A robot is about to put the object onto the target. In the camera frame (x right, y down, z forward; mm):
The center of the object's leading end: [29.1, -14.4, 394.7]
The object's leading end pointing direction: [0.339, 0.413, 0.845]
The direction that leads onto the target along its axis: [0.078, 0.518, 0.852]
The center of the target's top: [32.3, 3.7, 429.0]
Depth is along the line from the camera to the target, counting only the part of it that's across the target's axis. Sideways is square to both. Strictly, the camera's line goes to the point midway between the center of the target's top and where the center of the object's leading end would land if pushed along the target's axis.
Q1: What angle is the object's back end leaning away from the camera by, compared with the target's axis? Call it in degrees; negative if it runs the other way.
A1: -5.4
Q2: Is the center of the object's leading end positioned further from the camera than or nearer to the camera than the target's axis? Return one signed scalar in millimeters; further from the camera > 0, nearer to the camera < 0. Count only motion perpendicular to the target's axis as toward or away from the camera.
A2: -2.3
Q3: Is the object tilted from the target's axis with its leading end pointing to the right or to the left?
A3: Right
